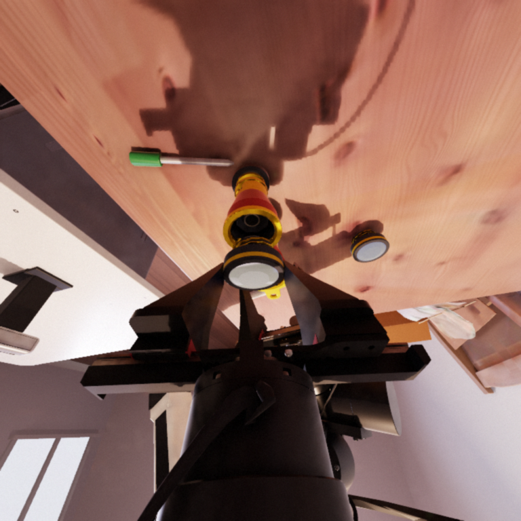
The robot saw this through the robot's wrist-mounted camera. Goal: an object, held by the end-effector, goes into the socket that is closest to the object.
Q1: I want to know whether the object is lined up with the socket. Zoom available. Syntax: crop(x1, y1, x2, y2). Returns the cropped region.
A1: crop(200, 210, 310, 320)
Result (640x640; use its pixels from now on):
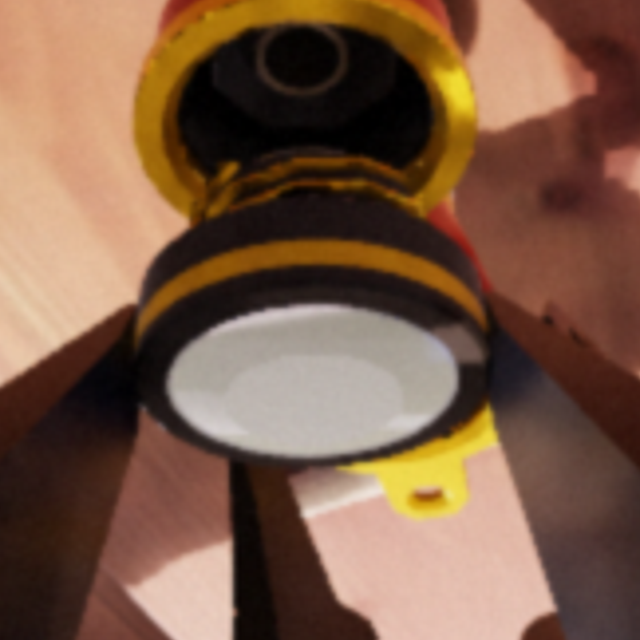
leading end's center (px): (308, 203)
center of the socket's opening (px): (306, 137)
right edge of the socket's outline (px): (445, 133)
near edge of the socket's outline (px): (302, 20)
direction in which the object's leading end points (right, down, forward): [-0.04, -0.81, 0.58]
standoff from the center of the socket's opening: 3.2 mm
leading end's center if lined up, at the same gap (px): (306, 151)
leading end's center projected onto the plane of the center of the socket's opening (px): (308, 190)
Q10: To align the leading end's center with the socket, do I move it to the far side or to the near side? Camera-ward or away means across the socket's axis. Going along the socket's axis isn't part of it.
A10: near side
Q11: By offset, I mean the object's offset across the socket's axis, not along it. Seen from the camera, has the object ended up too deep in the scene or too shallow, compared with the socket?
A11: Too deep
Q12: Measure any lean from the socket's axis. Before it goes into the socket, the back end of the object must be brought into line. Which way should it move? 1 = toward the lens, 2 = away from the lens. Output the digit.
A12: 1
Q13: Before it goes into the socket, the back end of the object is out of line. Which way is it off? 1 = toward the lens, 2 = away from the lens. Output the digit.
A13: 2
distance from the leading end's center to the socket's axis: 11.5 mm
